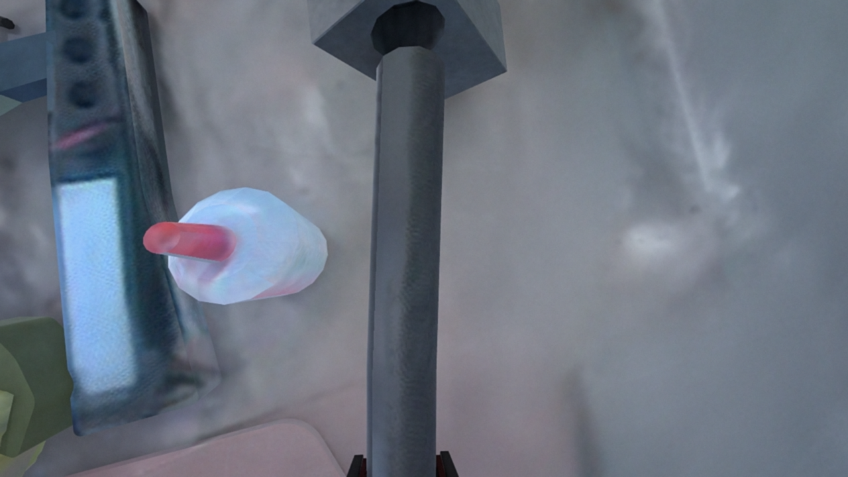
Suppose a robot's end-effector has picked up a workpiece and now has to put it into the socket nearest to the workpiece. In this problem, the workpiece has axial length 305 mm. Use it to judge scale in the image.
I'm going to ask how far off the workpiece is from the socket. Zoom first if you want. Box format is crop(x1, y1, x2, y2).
crop(230, 0, 660, 430)
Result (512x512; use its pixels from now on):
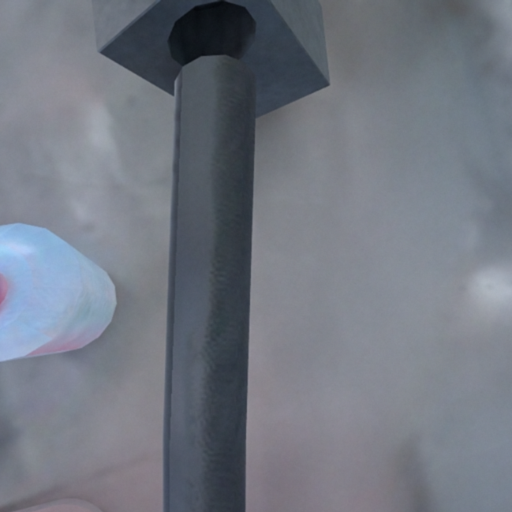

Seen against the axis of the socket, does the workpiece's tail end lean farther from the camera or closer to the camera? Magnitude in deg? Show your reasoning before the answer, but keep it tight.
If it were straight, the workpiece would be seen about 58° from end-on
It's seen about 55° from end-on
Its tail end leans 58 - 55 = 3° closer to the camera, so its leading end points farther from the camera
So: 3 degrees closer

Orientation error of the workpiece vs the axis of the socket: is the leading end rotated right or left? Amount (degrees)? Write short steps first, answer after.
Leading end at (215, 85)
50 mm back along its center line: (213, 196)
If it were straight, that would be at (227, 197)
The difference has a component of 14.1 px left
At about 2.29 px/mm, that's 14.1 / 2.29 = 6.2 mm
Its tail end leans asin(6.2 / 50) = 7° that way, so its leading end points right
So: 7 degrees right

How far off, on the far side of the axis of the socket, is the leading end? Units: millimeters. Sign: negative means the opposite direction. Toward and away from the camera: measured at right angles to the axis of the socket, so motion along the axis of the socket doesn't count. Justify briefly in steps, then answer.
Leading end at (215, 85), socket at (211, 40)
Gap along the axis ≈ 16.9 mm
Pushed straight in, it lands at (211, 48)
Its miss has a component of 7.2 px farther from the camera
Scale that way ≈ 1.71 px/mm
Offset = 7.2 / 1.71 = 4.2 mm
So: 4.2
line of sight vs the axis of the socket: 53 degrees
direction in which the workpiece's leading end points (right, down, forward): [0.02, -1.00, 0.07]
